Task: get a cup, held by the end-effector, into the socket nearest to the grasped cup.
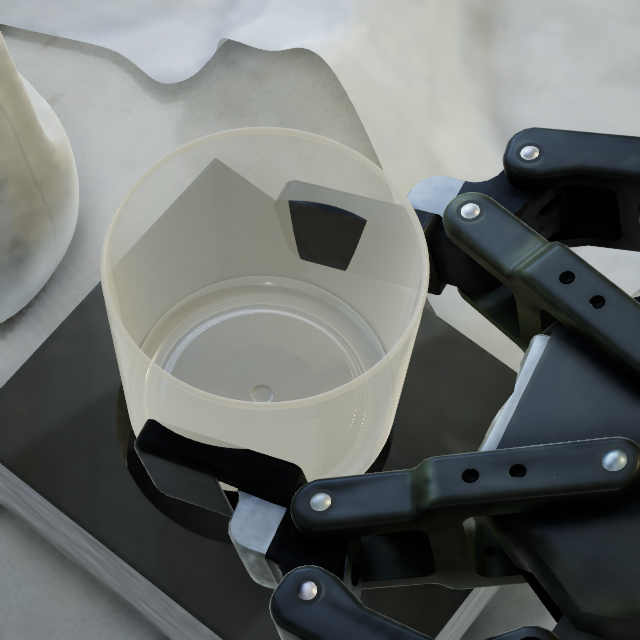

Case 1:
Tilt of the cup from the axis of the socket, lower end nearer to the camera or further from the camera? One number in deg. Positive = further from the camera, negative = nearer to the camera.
-5
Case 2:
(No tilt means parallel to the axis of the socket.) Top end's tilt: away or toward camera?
away
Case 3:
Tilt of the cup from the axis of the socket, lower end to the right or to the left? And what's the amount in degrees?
left, 2 degrees
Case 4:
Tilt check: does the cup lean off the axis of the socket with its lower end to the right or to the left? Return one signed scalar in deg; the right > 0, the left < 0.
-2
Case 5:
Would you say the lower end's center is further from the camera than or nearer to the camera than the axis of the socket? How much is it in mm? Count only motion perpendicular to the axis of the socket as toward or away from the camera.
nearer, 2.9 mm
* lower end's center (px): (262, 398)
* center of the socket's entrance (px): (256, 411)
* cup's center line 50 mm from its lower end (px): (264, 285)
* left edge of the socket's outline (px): (116, 420)
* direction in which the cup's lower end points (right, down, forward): [-0.04, 0.49, 0.87]
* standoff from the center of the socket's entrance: 15.6 mm
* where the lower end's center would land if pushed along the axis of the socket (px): (263, 422)
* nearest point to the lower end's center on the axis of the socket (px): (254, 386)
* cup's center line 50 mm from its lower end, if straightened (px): (256, 306)
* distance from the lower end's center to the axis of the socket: 3.3 mm
